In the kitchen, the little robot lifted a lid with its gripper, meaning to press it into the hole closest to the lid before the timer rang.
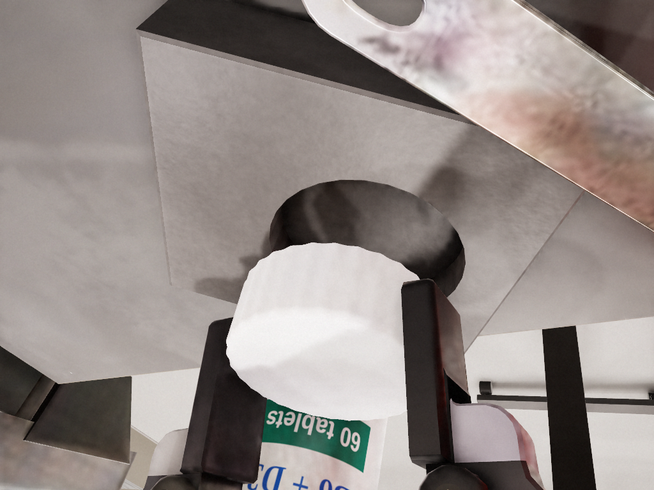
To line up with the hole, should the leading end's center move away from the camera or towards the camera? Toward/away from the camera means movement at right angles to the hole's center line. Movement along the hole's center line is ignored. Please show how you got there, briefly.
Leading end at (338, 309), hole at (363, 257)
Gap along the axis ≈ 12.0 mm
Pushed straight in, it lands at (347, 275)
Its miss has a component of 21.6 px away from the camera
Scale that way ≈ 2.37 px/mm
Offset = 21.6 / 2.37 = 9.1 mm
=> Towards
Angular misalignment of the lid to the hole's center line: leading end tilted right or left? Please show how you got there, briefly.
Leading end at (338, 309)
10 mm back along its center line: (332, 341)
If it were straight, that would be at (330, 341)
The difference has a component of 2.3 px right
At about 3.99 px/mm, that's 2.3 / 3.99 = 0.6 mm
Its tail end leans asin(0.6 / 10) = 3° that way, so its leading end points left
=> Left
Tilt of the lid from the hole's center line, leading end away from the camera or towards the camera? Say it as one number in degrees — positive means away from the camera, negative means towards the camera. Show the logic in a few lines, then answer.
Leading end at (338, 309)
10 mm back along its center line: (332, 341)
If it were straight, that would be at (330, 341)
The difference has a component of 0.2 px towards the camera
At about 2.12 px/mm, that's 0.2 / 2.12 = 0.1 mm
Its tail end leans asin(0.1 / 10) = 1° that way, so its leading end points away from the camera
=> 1
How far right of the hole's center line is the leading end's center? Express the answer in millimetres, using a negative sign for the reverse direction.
-3.2
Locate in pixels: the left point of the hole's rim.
(269, 234)
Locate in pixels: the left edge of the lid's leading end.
(243, 290)
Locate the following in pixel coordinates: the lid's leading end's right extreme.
(434, 329)
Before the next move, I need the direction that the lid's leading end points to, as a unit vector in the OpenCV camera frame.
[0.16, -0.72, 0.68]
